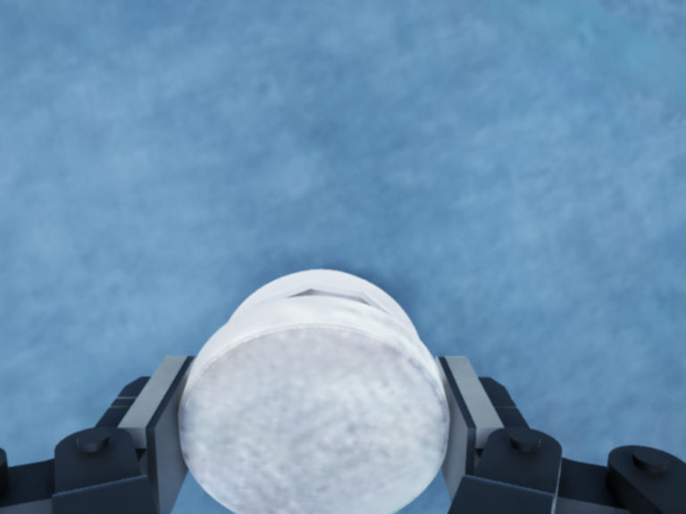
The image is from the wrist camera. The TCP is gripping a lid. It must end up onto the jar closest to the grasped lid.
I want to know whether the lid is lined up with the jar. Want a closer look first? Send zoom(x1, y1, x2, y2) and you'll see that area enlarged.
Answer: zoom(100, 144, 470, 514)
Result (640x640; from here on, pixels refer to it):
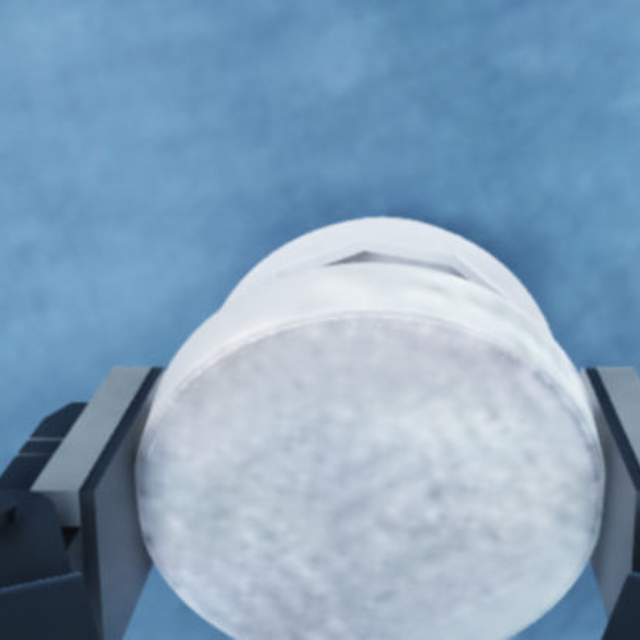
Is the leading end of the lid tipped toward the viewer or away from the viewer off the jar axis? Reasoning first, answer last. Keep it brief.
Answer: Leading end at (373, 448)
10 mm back along its center line: (371, 502)
If it were straight, that would be at (371, 475)
The difference has a component of 29.8 px away from the viewer
At about 8.12 px/mm, that's 29.8 / 8.12 = 3.7 mm
Its tail end leans asin(3.7 / 10) = 22° that way, so its leading end points toward the viewer
Answer: Toward
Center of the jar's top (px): (380, 417)
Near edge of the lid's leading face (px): (387, 258)
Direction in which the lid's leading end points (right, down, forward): [-0.01, -0.45, 0.89]
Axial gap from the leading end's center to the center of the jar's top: 14.3 mm
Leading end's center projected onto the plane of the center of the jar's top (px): (375, 416)
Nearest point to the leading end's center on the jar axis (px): (378, 449)
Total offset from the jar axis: 0.7 mm
